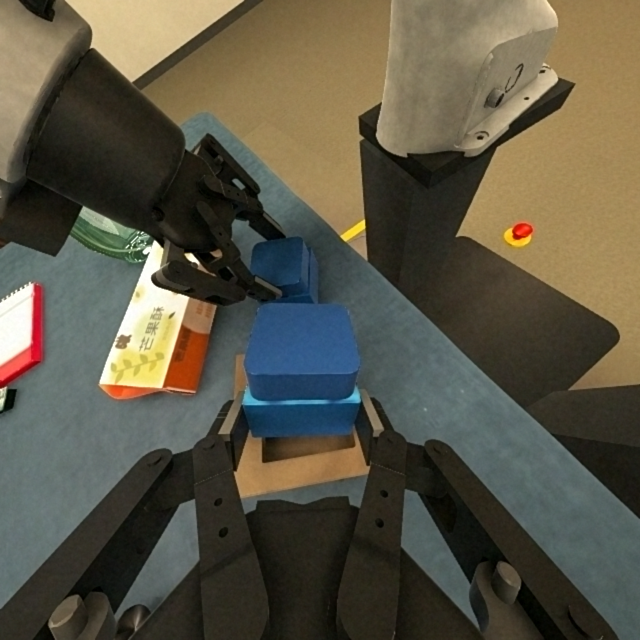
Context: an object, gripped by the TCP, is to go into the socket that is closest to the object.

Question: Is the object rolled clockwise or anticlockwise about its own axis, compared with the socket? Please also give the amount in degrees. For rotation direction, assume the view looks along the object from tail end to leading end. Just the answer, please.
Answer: clockwise, 6.4°
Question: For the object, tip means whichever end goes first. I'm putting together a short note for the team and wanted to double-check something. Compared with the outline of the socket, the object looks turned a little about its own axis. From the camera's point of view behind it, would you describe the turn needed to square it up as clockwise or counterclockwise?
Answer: Counterclockwise
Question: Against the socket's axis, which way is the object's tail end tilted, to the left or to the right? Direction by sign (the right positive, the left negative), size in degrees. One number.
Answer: +0.6
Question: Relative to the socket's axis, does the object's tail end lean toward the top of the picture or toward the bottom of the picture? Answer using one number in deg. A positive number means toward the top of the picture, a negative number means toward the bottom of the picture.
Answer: +16.5
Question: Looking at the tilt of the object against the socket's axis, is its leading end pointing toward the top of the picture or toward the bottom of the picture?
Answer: down
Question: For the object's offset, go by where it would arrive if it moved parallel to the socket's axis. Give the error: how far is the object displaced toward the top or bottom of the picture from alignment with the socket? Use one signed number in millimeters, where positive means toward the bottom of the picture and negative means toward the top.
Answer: -6.6 mm
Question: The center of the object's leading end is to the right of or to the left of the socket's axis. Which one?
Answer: left
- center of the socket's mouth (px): (304, 406)
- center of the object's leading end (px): (302, 392)
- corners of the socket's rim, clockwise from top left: (261, 371), (338, 361), (356, 447), (261, 463)
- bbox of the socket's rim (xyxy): [261, 361, 356, 463]
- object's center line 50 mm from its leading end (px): (303, 343)
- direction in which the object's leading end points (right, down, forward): [-0.05, 0.78, 0.62]
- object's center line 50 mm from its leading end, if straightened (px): (300, 364)
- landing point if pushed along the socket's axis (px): (303, 397)
